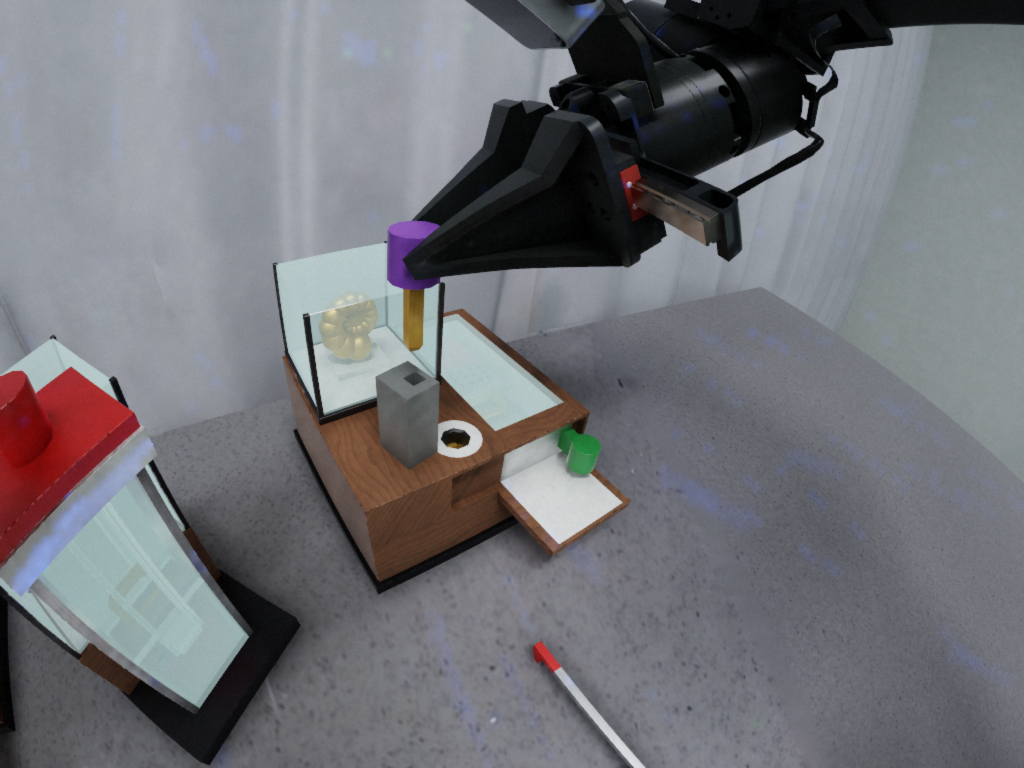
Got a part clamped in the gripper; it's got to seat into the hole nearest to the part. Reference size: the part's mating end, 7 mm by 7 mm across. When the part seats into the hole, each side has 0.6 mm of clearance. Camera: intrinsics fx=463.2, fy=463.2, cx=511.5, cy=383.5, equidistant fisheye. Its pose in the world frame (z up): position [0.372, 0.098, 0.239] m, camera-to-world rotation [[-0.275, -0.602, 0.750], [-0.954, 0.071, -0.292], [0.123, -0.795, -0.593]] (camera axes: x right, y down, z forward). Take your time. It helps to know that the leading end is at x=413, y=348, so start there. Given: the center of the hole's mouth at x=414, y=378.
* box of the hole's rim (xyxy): [402, 371, 426, 386]
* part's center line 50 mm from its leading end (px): x=415, y=245
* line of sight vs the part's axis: 56.9 degrees
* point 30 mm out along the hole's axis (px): x=414, y=324

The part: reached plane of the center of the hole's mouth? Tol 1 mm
no
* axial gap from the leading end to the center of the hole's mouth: 17.0 mm
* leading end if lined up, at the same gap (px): x=414, y=348
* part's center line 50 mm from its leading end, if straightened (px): x=415, y=245

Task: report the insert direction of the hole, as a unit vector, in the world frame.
[0.00, 0.00, -1.00]

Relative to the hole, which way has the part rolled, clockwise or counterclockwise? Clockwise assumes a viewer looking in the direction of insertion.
clockwise

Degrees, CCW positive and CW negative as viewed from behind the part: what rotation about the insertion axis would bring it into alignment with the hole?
16.7°

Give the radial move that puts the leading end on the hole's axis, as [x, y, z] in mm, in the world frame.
[-0.3, -0.7, 0.0]

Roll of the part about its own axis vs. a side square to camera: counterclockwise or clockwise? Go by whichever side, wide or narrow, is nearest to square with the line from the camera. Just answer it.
counterclockwise

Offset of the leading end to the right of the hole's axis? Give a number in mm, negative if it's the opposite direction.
-0.7
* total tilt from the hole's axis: 0.1 degrees
